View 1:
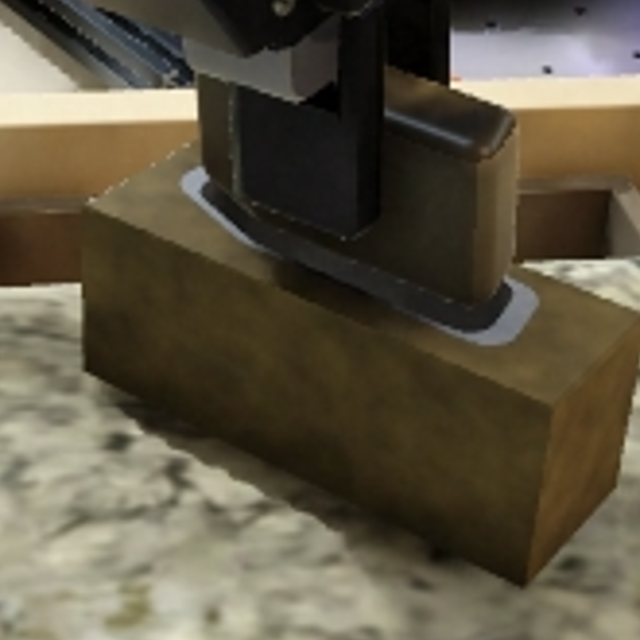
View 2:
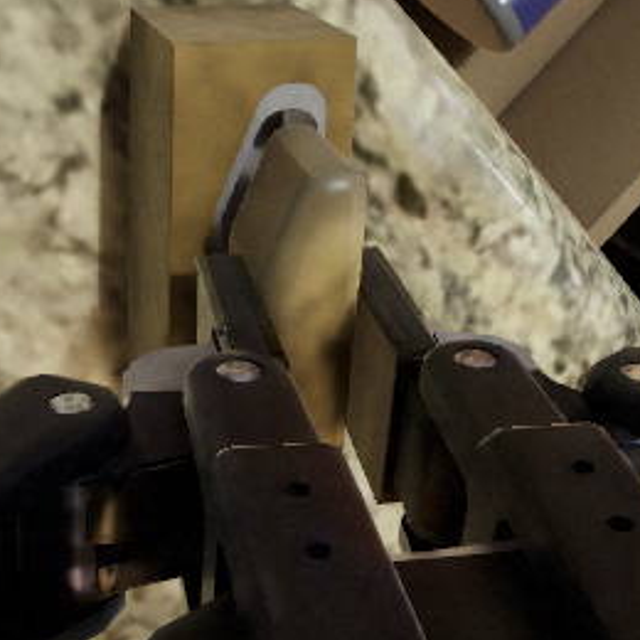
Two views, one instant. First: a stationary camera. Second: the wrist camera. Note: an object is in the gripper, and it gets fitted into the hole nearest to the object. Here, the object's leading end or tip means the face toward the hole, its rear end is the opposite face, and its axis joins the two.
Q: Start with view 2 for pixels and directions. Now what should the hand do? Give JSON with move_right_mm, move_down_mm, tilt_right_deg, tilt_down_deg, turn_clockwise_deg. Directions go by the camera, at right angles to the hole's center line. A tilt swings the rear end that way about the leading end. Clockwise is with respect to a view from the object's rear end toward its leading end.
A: {"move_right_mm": 0.2, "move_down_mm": -0.3, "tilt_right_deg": 7, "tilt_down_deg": 1, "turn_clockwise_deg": 0}

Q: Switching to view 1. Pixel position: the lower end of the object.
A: (344, 232)

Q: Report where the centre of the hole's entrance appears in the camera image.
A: (342, 248)

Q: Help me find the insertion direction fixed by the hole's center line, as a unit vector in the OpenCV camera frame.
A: [-0.05, 0.84, 0.53]

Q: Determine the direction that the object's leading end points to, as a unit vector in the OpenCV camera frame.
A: [0.04, 0.79, 0.61]

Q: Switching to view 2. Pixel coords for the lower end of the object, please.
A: (266, 291)

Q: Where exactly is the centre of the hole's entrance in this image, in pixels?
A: (262, 282)

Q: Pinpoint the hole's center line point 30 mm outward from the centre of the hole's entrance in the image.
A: (327, 367)

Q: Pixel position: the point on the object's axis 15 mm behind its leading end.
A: (284, 332)

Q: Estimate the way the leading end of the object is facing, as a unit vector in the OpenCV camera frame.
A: [-0.03, -0.28, 0.96]

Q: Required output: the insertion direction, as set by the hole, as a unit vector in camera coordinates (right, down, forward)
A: [-0.15, -0.29, 0.95]

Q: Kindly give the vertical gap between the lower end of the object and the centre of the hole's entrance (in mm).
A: 3.0

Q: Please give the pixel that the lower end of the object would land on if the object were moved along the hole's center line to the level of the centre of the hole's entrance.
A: (260, 284)

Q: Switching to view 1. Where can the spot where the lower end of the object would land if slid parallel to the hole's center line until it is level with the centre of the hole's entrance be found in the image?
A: (342, 249)
